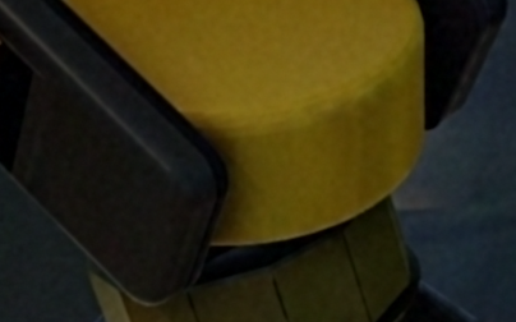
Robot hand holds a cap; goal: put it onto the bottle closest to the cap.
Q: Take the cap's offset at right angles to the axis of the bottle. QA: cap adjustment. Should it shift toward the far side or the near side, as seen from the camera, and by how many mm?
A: Far side, 2 mm
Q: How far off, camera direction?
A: 2 mm too close to the camera.
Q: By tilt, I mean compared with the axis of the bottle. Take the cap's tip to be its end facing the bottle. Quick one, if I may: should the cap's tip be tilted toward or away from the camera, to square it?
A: Toward
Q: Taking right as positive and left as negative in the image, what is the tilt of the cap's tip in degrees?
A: -12°
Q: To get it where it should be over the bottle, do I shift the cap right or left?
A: left
